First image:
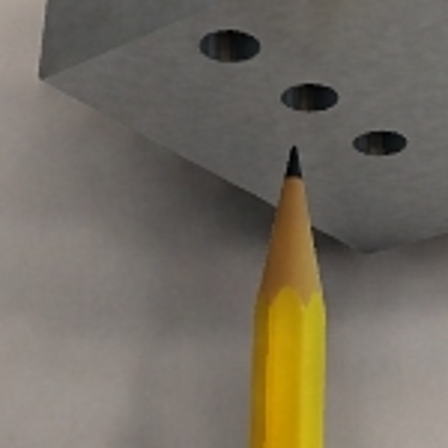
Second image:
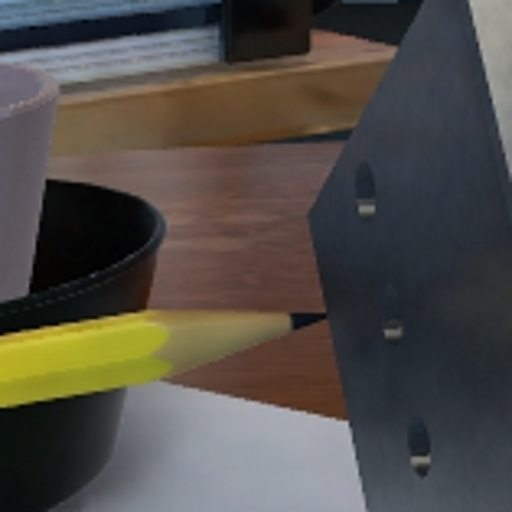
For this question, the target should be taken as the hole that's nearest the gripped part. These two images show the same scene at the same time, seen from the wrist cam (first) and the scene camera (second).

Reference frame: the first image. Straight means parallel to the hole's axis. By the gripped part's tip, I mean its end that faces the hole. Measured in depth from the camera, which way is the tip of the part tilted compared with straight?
Toward the camera
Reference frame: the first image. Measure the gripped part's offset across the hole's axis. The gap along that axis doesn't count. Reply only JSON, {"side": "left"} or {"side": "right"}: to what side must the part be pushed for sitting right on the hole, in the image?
{"side": "right"}
